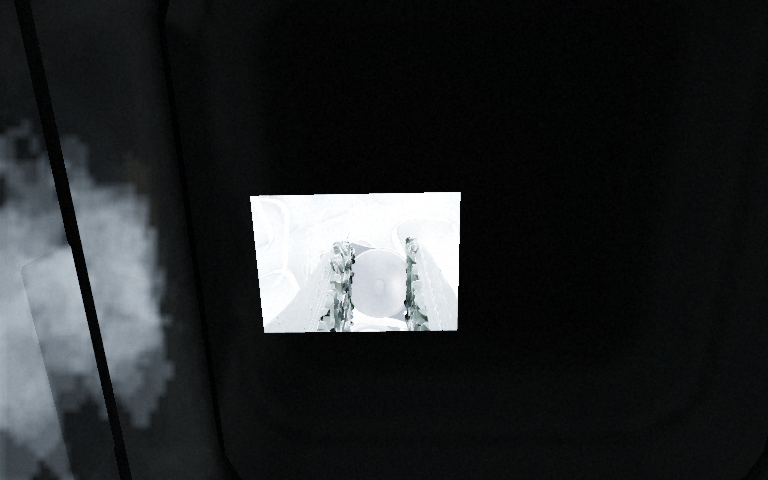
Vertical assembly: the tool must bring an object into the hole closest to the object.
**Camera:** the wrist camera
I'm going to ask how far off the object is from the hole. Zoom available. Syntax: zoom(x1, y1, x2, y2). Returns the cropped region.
zoom(210, 140, 530, 460)
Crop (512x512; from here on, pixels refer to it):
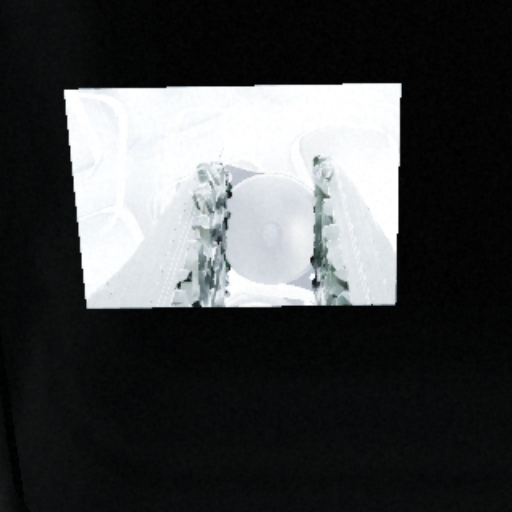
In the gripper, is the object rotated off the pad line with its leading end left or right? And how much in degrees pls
Left, 1 degree
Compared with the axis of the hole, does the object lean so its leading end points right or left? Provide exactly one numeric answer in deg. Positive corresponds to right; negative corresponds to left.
-2
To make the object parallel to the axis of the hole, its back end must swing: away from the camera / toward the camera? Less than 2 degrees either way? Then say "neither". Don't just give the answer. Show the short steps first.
Leading end at (271, 225)
10 mm back along its center line: (270, 236)
If it were straight, that would be at (264, 245)
The difference has a component of 9.7 px toward the camera
At about 5.91 px/mm, that's 9.7 / 5.91 = 1.6 mm
Its back end leans asin(1.6 / 10) = 9° that way, so its leading end points away from the camera
Answer: Away
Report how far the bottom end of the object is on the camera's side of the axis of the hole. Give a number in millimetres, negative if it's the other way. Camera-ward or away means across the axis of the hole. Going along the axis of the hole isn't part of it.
-4.3
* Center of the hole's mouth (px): (276, 191)
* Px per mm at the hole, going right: 5.6
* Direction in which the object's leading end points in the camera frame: [0.00, -0.09, 1.00]
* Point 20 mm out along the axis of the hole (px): (263, 227)
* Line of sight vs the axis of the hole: 17 degrees
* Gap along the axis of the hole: 5.7 mm
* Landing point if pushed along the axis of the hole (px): (274, 215)
